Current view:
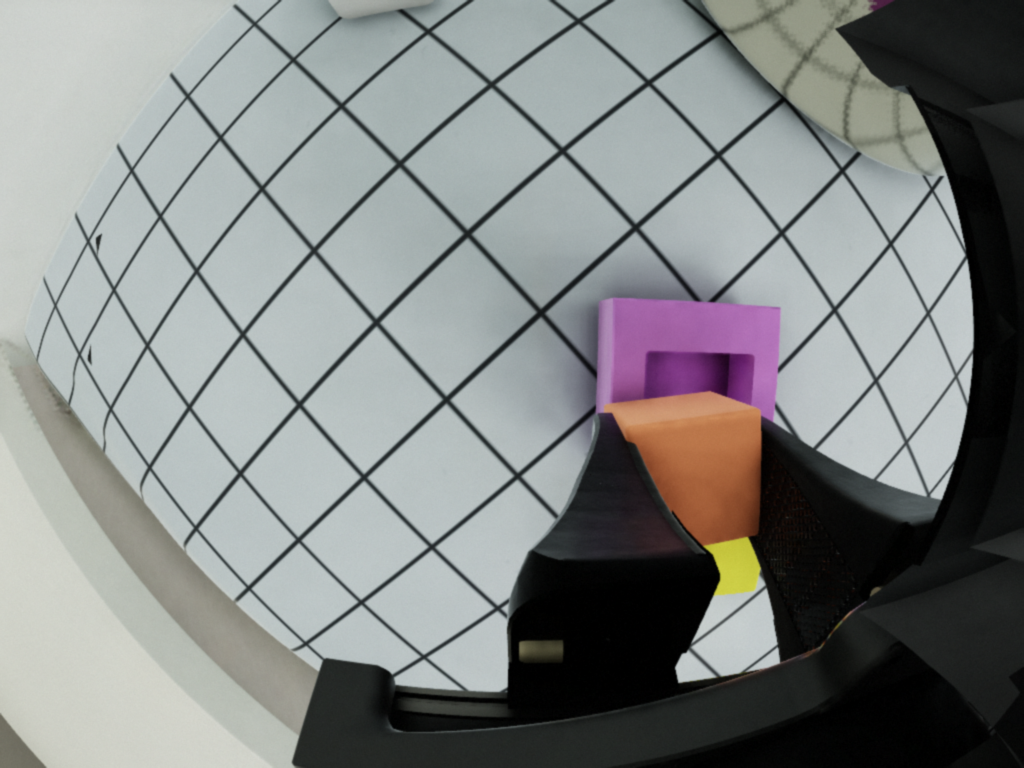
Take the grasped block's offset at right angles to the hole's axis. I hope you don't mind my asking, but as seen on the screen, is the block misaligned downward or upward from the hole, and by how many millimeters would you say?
Downward, 12.6 mm
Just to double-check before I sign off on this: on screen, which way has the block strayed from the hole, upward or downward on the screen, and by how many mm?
Downward, 12.6 mm
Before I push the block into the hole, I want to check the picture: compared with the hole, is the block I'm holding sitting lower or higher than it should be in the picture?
lower
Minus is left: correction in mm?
11.5 mm
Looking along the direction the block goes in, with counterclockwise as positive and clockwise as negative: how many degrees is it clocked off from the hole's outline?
7°
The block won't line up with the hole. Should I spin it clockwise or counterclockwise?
Spin it 7° clockwise.
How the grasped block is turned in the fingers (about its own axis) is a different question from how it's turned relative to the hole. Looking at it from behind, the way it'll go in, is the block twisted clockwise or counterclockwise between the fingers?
counterclockwise
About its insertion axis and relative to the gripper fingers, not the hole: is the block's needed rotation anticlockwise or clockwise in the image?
clockwise
